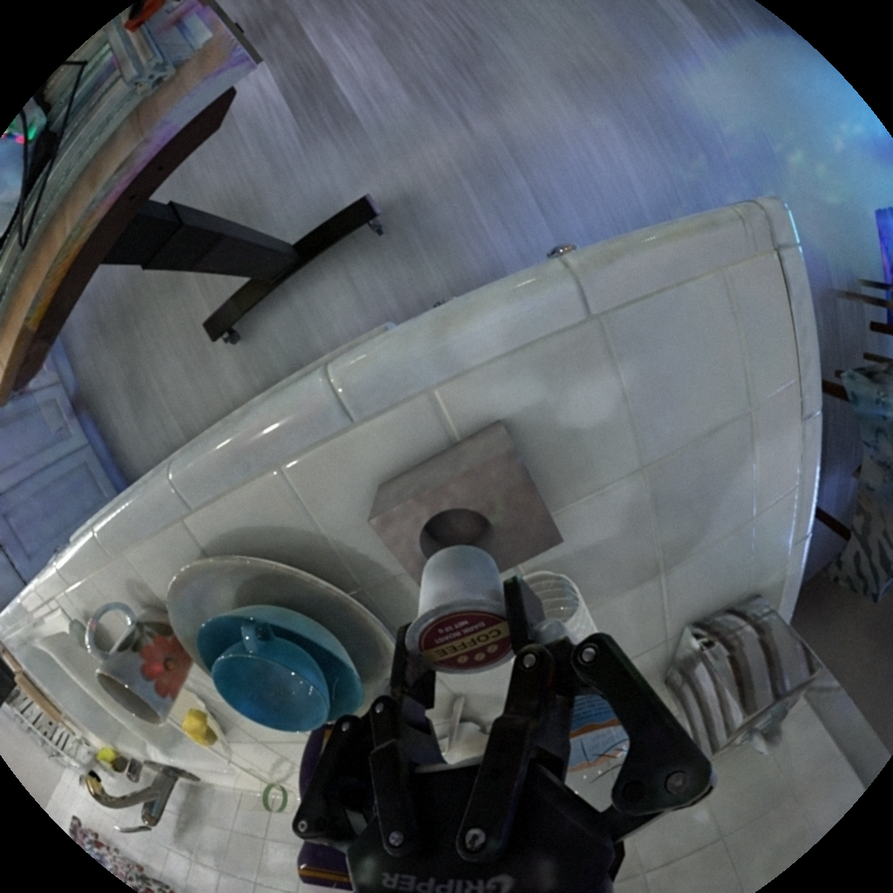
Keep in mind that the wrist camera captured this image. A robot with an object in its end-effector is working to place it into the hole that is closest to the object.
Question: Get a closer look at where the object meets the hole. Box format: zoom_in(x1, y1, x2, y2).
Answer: zoom_in(340, 480, 560, 700)
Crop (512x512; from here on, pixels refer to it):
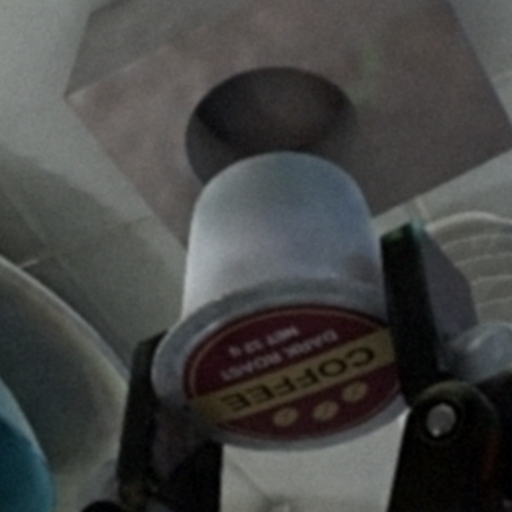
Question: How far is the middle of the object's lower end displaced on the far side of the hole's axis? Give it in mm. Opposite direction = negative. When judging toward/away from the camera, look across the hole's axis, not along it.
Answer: 5.9
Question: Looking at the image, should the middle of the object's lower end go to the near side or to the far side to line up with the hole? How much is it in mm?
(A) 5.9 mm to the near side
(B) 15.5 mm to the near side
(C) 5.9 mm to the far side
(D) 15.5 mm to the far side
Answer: A
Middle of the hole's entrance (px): x=274, y=142
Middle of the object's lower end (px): x=279, y=216
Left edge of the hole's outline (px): x=185, y=150
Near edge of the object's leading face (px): x=273, y=149
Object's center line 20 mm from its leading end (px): x=286, y=280
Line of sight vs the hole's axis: 35°
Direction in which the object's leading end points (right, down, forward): [-0.04, -0.37, 0.93]
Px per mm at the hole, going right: 4.3
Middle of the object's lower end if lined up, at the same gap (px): x=279, y=195
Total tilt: 2°
